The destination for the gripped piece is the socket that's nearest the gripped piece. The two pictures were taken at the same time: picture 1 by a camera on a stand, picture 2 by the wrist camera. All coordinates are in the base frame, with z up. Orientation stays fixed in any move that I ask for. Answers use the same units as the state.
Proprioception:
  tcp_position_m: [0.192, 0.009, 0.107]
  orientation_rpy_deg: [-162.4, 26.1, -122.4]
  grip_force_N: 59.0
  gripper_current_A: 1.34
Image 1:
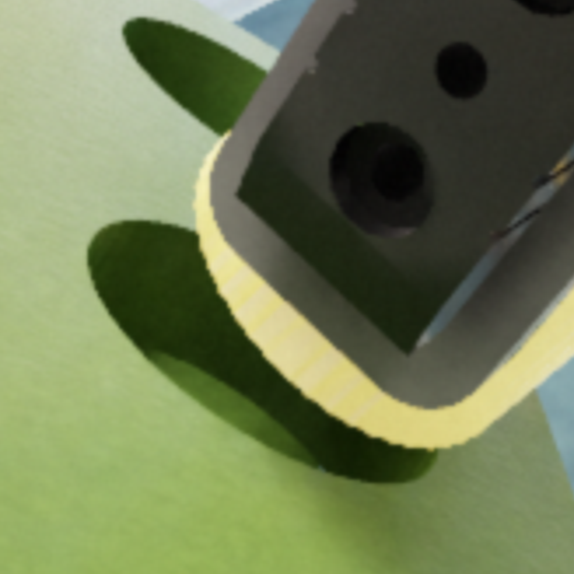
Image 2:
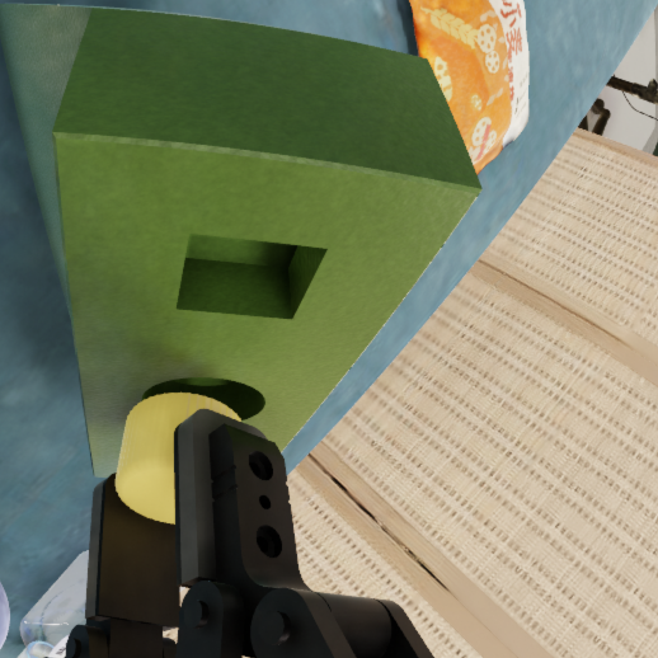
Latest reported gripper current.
1.34 A
